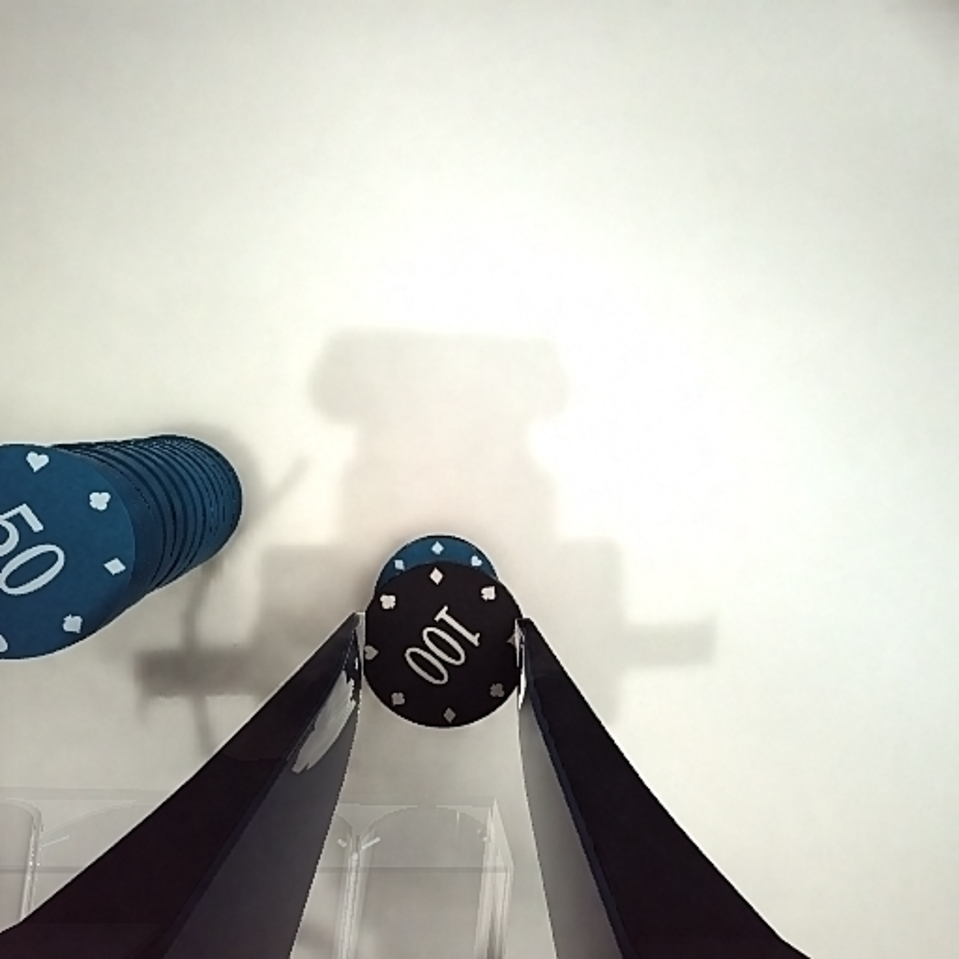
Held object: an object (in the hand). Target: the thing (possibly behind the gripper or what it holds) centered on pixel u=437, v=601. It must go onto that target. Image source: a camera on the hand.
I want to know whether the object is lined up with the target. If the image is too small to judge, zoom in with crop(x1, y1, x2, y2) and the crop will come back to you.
crop(330, 490, 620, 780)
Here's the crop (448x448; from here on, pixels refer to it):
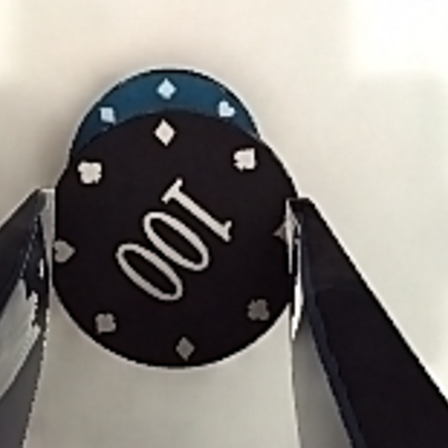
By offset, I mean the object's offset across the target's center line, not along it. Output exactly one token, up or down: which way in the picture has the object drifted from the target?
down
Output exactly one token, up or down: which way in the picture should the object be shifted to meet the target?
up
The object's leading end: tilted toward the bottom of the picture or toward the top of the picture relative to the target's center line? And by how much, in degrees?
4 degrees up
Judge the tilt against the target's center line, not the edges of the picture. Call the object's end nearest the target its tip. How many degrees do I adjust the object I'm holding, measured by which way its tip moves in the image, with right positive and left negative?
-7°
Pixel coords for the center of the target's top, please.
(167, 171)
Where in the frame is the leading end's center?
(176, 233)
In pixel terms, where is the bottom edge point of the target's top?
(167, 271)
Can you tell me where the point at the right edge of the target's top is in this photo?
(264, 168)
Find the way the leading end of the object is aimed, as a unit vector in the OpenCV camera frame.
[0.00, -0.06, 1.00]
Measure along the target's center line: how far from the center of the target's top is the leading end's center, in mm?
Hard to tell when looking along the axis: roughly 21 to 36 mm. A side view would help.
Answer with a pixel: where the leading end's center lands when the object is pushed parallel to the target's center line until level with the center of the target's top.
(168, 176)
